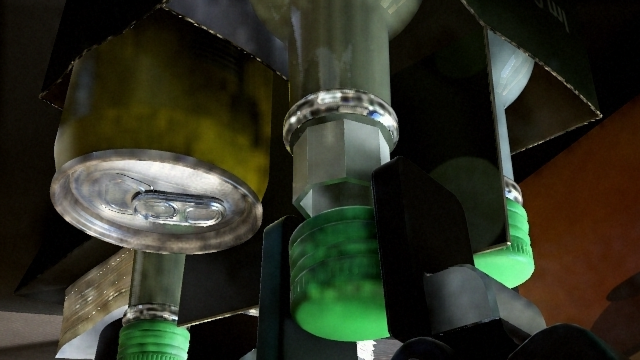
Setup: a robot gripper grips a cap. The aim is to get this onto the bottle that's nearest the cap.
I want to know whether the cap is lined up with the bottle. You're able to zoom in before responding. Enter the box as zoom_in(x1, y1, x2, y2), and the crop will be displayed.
zoom_in(250, 100, 470, 320)
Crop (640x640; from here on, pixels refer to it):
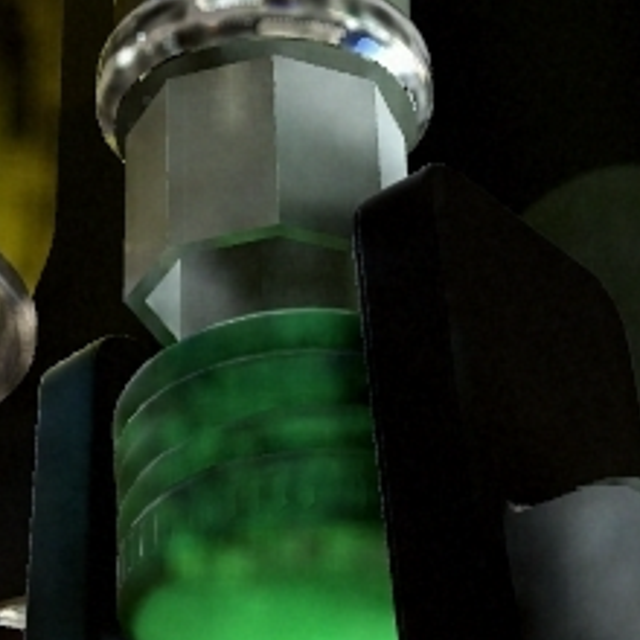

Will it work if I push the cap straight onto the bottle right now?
No. Swing the cap's tail end 6° further from the camera, pivoting on its leading end. Shift the cap 1.7 mm to the left and 1.5 mm nearer to the camera. Then guide it straight on.

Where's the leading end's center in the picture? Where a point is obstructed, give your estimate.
[299, 401]

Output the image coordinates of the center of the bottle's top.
[272, 302]

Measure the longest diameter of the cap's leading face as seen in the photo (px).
368 px

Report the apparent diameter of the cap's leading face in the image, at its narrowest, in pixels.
199 px

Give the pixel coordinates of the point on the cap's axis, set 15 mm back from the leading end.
[311, 597]

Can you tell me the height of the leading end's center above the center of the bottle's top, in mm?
7.2 mm

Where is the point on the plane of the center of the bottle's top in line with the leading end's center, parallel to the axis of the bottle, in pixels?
[295, 311]

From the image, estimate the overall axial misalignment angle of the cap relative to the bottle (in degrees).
6°
